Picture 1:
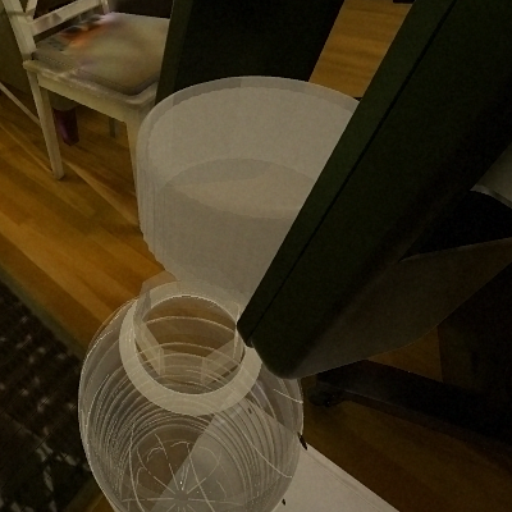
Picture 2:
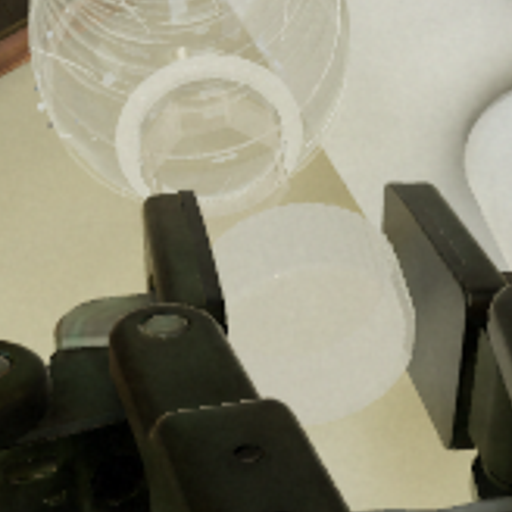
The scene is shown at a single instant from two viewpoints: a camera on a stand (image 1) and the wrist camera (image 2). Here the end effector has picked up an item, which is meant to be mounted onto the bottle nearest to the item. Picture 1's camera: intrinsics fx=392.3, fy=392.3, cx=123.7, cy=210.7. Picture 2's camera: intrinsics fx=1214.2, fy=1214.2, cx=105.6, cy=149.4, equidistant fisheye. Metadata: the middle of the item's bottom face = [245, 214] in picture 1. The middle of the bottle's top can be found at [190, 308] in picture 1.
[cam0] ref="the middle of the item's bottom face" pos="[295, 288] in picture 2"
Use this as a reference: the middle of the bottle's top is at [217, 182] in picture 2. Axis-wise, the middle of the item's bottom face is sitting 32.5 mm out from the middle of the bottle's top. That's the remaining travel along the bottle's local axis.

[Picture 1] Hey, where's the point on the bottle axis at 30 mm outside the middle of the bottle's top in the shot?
[196, 201]
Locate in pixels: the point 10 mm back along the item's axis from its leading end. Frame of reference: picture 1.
[257, 154]
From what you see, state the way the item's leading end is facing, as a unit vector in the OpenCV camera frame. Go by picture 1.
[0.08, 0.72, 0.69]
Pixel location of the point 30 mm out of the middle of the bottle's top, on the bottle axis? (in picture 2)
[239, 301]
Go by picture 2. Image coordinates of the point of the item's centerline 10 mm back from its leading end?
[307, 335]
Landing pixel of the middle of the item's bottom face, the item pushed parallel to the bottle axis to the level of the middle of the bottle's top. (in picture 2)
[264, 160]
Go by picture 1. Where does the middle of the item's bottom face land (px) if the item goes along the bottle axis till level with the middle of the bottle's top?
[224, 333]
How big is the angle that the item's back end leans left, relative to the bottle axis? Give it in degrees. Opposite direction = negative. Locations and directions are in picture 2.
0
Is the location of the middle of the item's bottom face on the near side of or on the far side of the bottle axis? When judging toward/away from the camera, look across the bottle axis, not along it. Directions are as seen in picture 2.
near side
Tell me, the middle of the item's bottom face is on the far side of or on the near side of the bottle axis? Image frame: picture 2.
near side
